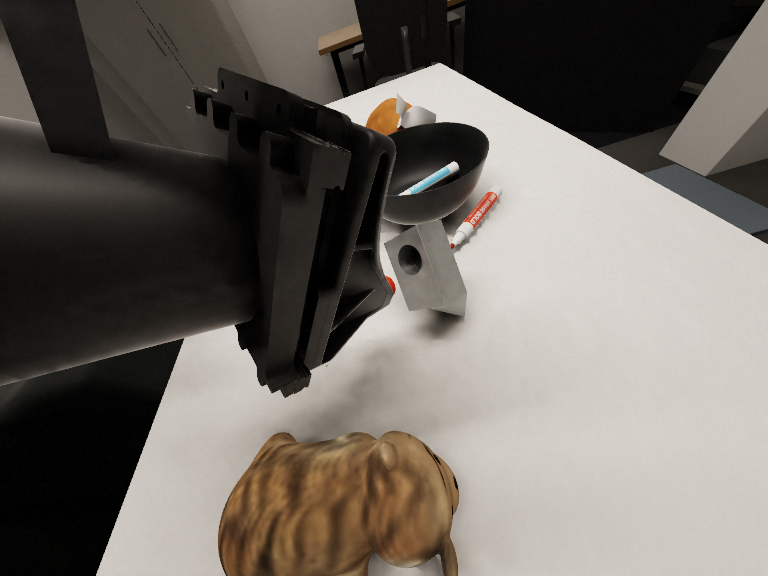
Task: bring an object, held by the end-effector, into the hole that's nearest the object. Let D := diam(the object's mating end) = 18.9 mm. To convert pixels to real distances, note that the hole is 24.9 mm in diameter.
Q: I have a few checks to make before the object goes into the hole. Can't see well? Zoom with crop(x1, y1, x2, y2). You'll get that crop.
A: crop(370, 220, 470, 320)
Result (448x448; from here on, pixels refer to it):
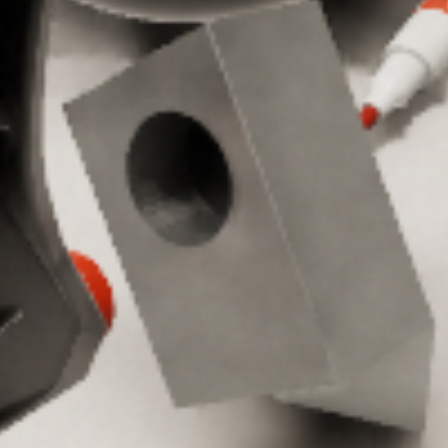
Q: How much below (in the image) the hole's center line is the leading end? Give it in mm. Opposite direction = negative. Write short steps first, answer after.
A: Leading end at (81, 295), hole at (176, 180)
Gap along the axis ≈ 21.9 mm
Pushed straight in, it lands at (165, 261)
Its miss has a component of 71.0 px down in the image
Scale that way ≈ 5.45 px/mm
Offset = 71.0 / 5.45 = 13.0 mm
Final answer: 13.0
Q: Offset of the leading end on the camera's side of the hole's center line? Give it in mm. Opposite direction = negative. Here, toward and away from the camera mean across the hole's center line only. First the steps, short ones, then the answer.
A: Leading end at (81, 295), hole at (176, 180)
Gap along the axis ≈ 21.9 mm
Pushed straight in, it lands at (165, 261)
Its miss has a component of 39.3 px away from the camera
Scale that way ≈ 3.9 px/mm
Offset = 39.3 / 3.9 = 10.1 mm
Final answer: -10.1
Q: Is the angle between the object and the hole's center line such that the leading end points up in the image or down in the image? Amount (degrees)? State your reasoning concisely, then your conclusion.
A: Leading end at (81, 295)
10 mm back along its center line: (39, 313)
If it were straight, that would be at (39, 313)
The difference has a component of 0.2 px down in the image
At about 5.92 px/mm, that's 0.2 / 5.92 = 0.0 mm
Its rear end leans asin(0.0 / 10) = 0° that way
Final answer: 0°
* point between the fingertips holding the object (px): (49, 309)
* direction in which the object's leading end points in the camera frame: [0.73, -0.31, 0.61]
